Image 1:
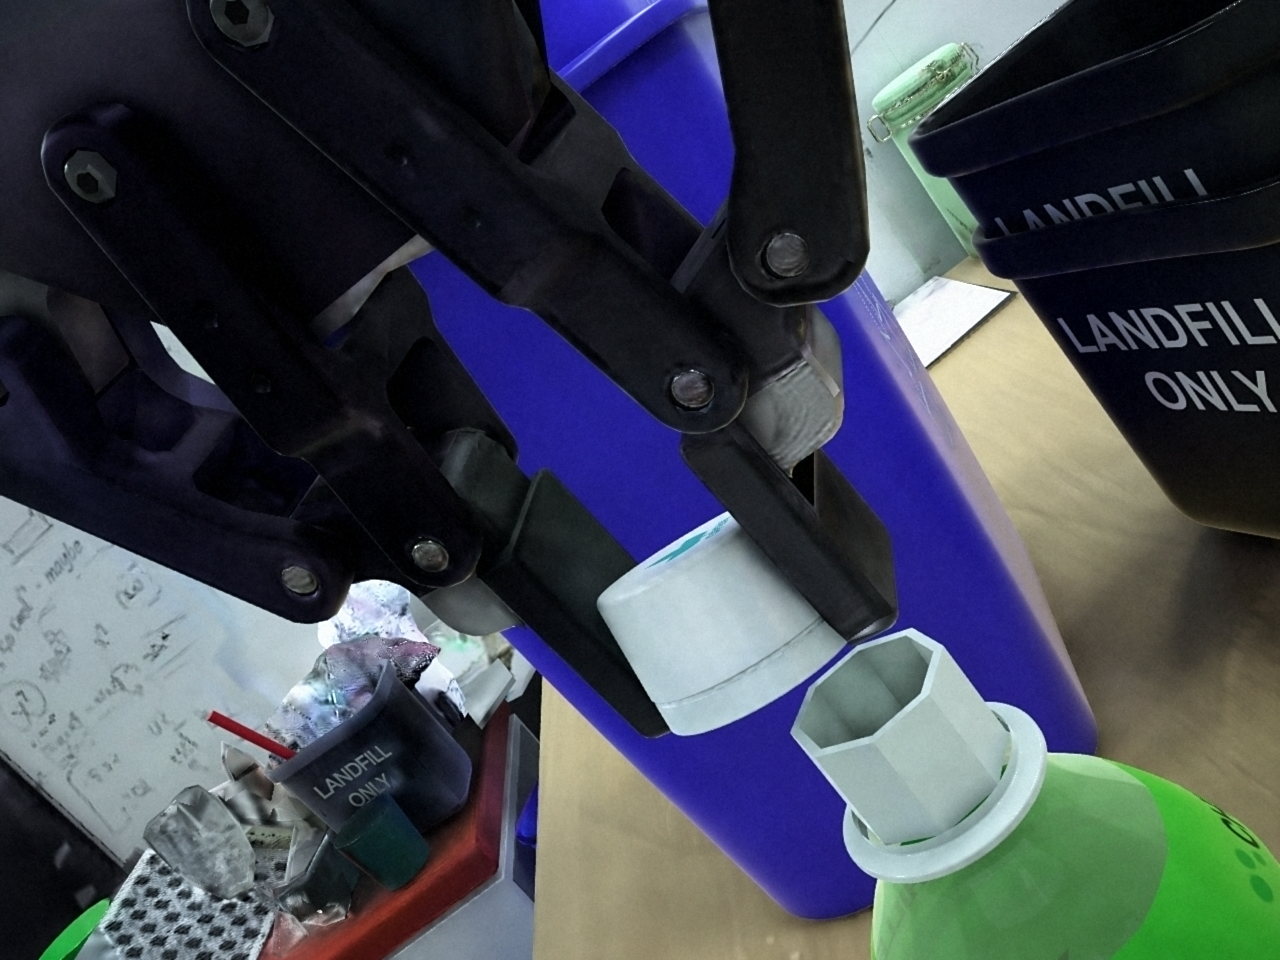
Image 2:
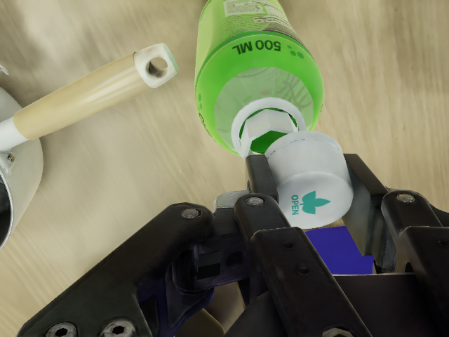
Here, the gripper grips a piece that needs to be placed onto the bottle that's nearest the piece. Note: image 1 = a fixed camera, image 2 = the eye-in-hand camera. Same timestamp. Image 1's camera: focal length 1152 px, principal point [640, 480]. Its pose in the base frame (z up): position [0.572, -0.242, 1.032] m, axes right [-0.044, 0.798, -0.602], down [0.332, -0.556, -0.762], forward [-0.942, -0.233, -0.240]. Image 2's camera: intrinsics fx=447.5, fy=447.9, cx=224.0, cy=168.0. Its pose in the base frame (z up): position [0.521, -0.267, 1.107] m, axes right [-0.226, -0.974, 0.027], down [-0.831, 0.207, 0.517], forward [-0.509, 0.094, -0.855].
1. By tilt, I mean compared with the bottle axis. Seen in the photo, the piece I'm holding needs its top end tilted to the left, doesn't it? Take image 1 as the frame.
Yes
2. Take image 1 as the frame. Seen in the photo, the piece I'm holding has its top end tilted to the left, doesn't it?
No
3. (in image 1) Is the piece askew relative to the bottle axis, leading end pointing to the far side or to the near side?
Near side
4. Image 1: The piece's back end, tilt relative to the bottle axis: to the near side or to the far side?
Far side
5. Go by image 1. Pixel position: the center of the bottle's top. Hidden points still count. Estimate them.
[865, 690]
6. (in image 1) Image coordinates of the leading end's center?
[764, 674]
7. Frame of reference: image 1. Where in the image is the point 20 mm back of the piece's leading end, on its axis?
[689, 549]
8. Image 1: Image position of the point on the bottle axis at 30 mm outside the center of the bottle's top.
[739, 526]
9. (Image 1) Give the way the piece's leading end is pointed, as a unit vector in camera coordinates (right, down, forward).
[0.52, 0.85, 0.03]
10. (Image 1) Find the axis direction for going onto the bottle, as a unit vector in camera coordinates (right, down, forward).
[0.60, 0.76, 0.24]
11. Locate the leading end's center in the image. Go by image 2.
[302, 160]
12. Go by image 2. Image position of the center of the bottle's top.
[273, 154]
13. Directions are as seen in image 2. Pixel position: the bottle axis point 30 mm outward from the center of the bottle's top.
[284, 198]
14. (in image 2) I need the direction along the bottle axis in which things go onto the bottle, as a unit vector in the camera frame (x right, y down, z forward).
[-0.03, -0.52, 0.86]
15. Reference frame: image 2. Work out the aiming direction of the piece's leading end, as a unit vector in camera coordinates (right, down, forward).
[-0.01, -0.71, 0.70]
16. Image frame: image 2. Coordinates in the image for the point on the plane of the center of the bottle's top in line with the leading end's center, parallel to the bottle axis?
[297, 147]
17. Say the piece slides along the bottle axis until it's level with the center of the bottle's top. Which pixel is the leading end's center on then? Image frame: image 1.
[808, 729]
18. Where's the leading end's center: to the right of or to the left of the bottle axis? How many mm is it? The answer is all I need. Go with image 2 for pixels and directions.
Right, 9.6 mm
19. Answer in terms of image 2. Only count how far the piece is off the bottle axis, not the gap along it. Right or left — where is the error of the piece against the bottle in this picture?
Right
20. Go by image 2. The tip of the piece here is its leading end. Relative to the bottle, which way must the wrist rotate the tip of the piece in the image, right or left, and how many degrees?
Left, 5 degrees
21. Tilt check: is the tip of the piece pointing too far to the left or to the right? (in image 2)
right
